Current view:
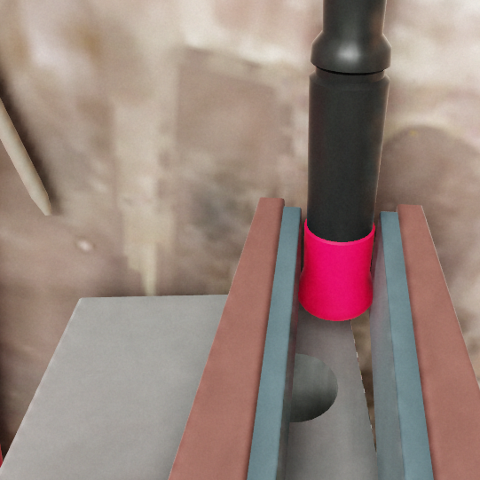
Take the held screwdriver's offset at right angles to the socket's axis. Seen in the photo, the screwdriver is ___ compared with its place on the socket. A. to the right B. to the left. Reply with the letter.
A
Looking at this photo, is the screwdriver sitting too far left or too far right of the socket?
It's sitting too far right.
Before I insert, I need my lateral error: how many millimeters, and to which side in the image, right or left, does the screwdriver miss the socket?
7 mm, right
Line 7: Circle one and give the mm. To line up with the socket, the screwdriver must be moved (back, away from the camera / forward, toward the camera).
Forward, toward the camera, 14 mm
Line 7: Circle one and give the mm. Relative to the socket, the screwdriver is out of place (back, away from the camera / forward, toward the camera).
Back, away from the camera, 14 mm
